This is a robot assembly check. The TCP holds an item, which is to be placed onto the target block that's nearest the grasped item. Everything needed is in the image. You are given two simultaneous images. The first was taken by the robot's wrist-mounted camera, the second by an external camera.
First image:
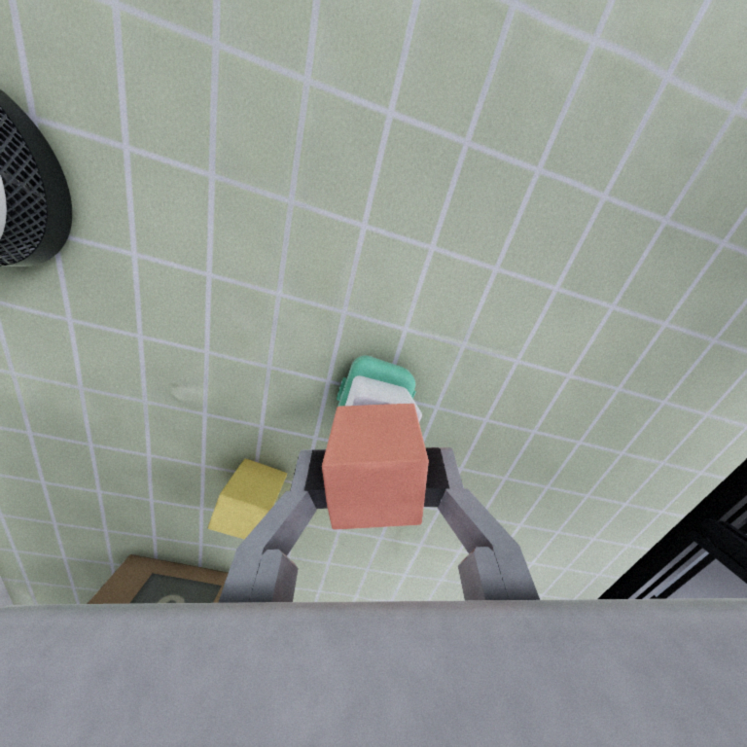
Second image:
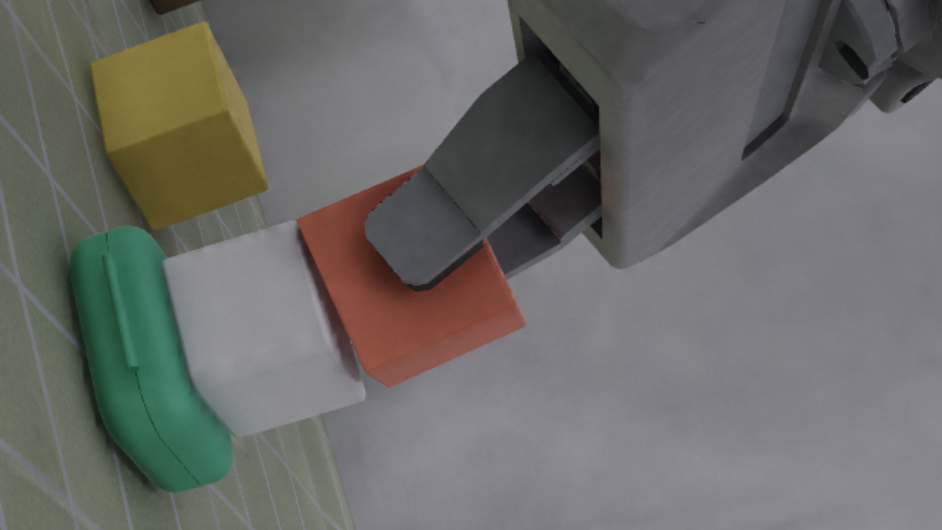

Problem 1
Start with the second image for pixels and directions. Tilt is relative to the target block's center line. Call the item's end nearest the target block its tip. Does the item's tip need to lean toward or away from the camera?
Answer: It needs to lean away from the camera.
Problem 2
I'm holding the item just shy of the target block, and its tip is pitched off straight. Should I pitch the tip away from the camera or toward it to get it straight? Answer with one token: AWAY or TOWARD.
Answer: AWAY
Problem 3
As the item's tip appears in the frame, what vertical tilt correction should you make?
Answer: Tip tilted up
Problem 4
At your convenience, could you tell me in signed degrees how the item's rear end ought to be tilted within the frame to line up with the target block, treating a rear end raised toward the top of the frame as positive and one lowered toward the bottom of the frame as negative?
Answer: -5°
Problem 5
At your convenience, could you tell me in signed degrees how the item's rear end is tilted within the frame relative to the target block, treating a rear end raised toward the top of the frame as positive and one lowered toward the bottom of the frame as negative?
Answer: +5°
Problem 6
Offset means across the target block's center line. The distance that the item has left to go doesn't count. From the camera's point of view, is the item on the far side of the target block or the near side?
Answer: The far side
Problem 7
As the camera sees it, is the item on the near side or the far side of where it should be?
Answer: the far side
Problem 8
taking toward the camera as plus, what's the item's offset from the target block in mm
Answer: -2 mm
